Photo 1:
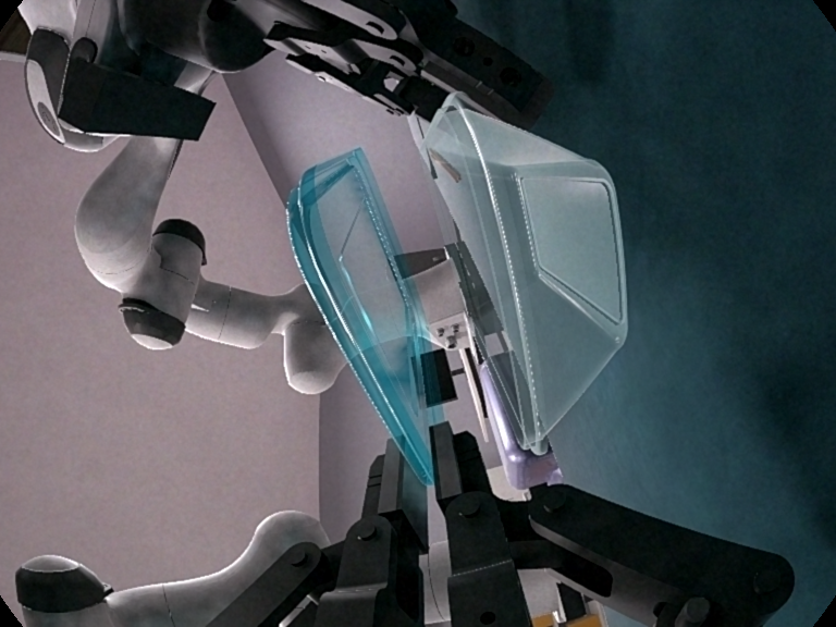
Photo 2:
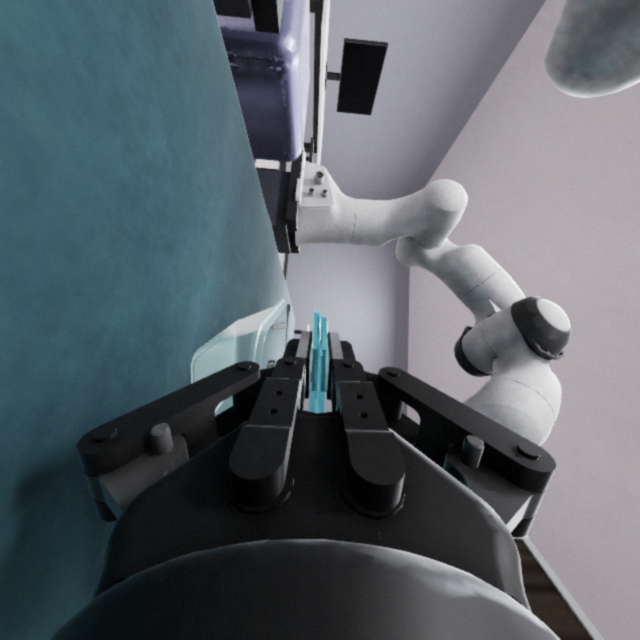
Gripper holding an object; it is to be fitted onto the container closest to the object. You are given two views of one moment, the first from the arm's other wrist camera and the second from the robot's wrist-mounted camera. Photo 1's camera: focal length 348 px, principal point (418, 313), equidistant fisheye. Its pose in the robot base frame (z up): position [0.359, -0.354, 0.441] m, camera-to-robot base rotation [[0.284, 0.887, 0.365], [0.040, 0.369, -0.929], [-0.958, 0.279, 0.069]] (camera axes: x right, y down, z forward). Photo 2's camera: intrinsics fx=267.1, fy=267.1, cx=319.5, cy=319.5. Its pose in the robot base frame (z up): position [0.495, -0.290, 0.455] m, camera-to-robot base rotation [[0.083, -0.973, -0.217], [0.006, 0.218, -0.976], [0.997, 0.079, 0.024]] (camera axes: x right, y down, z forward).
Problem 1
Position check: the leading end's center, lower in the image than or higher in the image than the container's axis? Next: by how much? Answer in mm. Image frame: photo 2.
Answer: higher, 1 mm

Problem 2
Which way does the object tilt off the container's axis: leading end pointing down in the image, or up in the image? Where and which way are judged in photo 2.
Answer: down

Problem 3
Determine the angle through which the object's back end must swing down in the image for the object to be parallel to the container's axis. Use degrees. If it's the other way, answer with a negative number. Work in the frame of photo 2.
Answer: 2

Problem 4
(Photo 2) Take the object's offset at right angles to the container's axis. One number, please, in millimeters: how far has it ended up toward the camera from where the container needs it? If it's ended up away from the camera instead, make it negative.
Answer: +5 mm

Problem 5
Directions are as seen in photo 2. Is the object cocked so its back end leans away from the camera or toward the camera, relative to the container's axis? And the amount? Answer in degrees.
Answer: 0 degrees

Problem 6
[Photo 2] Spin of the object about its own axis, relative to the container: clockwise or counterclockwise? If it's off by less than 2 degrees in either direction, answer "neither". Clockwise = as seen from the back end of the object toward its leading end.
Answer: clockwise
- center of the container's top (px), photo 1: (461, 260)
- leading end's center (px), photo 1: (400, 288)
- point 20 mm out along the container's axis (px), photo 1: (416, 274)
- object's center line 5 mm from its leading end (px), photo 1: (389, 292)
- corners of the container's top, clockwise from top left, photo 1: (445, 91), (530, 472), (465, 314), (418, 149)
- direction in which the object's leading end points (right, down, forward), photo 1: [0.95, -0.31, -0.10]
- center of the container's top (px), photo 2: (276, 376)
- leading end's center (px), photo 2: (310, 378)
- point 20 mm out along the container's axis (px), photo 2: (300, 378)
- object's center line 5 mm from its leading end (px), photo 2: (316, 378)
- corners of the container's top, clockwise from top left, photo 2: (289, 299), (283, 395), (255, 506), (261, 336)
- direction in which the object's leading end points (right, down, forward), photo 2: [-1.00, -0.04, -0.03]
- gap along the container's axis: 28 mm
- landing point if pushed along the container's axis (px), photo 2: (275, 375)
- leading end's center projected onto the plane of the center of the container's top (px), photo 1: (464, 269)

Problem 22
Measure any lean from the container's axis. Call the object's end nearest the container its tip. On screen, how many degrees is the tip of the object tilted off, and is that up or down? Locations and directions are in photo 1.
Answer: 2°, up
